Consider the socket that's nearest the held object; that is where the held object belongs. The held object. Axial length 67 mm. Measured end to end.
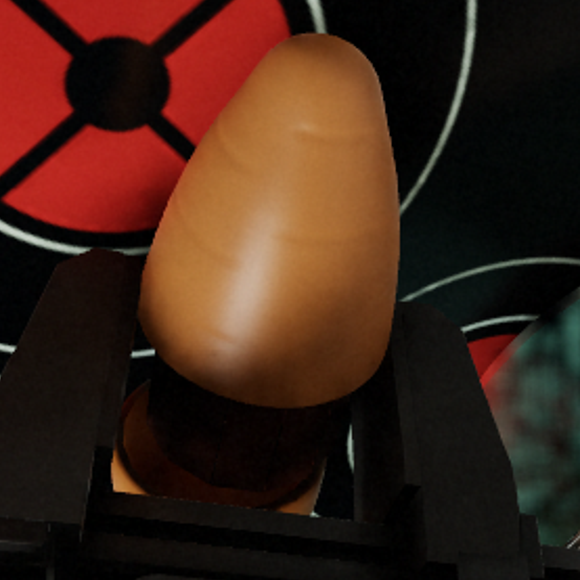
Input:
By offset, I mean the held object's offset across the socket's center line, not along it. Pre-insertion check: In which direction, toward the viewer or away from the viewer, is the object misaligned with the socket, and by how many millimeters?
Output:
Toward the viewer, 2.4 mm

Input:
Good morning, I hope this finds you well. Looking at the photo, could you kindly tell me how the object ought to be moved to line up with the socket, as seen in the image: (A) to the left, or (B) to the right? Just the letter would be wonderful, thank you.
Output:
A

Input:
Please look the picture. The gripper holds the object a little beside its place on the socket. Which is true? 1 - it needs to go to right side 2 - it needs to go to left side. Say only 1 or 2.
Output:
2

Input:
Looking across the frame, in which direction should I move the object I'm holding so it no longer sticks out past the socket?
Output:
To the left.

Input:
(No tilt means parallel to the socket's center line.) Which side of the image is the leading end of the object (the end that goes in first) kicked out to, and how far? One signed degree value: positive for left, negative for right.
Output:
4.9°

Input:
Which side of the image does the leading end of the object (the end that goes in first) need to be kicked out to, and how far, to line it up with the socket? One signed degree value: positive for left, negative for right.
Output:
-4.9°
